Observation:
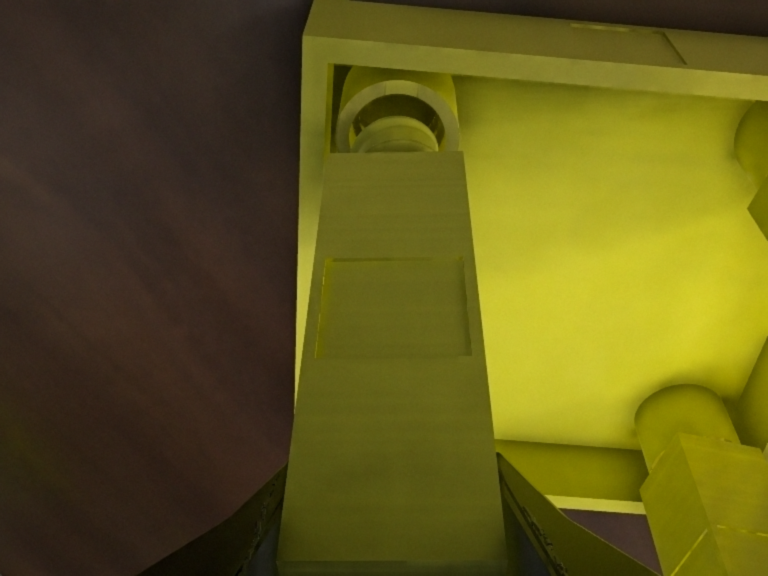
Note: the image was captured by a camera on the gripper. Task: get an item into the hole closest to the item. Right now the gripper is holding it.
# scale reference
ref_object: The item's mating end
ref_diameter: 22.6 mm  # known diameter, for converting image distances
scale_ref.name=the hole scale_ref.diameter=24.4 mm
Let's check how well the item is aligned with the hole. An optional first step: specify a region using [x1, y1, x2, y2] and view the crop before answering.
[220, 10, 580, 370]
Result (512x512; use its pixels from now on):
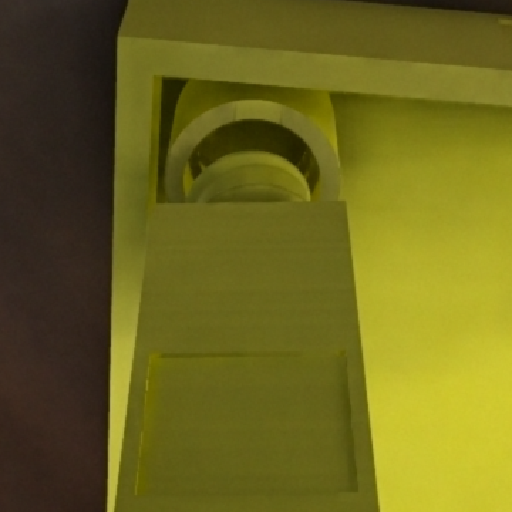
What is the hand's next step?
Tilt the item's back end 5 degrees toward the camera, pivoting on its leading end. Then slide it straight in.
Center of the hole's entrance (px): (252, 184)
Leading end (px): (252, 198)
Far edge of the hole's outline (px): (250, 245)
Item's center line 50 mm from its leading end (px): (251, 379)
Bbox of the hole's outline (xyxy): [183, 119, 320, 244]
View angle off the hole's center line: 26 degrees
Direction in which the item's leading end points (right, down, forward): [0.01, -0.65, 0.76]
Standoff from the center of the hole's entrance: 0.0047 m
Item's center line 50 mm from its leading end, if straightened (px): (246, 354)
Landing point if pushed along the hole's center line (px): (252, 186)
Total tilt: 5 degrees
